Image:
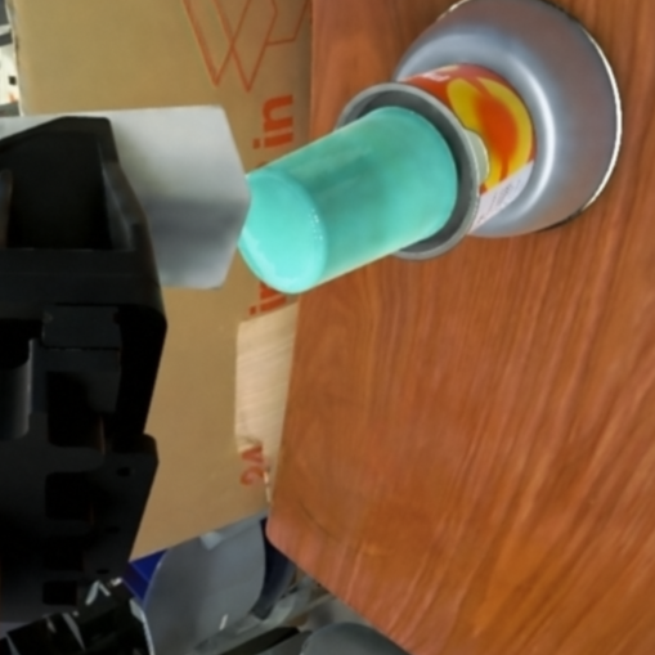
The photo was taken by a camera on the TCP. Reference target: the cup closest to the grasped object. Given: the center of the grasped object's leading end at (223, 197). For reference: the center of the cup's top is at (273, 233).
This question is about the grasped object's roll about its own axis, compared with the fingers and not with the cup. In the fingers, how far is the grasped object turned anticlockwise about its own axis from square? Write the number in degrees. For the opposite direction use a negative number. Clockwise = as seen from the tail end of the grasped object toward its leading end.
-8.6
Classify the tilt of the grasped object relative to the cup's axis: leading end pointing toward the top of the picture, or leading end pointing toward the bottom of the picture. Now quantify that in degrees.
19.8 degrees down
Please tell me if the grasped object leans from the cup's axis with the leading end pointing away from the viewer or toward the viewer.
Toward
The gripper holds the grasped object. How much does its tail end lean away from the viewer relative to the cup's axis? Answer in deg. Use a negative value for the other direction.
19.8
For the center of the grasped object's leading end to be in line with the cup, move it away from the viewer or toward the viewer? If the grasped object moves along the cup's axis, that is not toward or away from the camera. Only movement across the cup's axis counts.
Away
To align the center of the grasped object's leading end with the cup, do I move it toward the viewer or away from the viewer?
Away
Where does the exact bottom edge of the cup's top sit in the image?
(296, 293)
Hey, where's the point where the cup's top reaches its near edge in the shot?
(317, 217)
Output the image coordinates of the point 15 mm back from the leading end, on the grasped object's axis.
(166, 197)
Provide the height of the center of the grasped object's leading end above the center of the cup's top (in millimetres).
21.5
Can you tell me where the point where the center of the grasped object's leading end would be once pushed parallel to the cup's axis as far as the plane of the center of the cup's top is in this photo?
(279, 176)
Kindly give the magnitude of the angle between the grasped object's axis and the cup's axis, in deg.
27.7
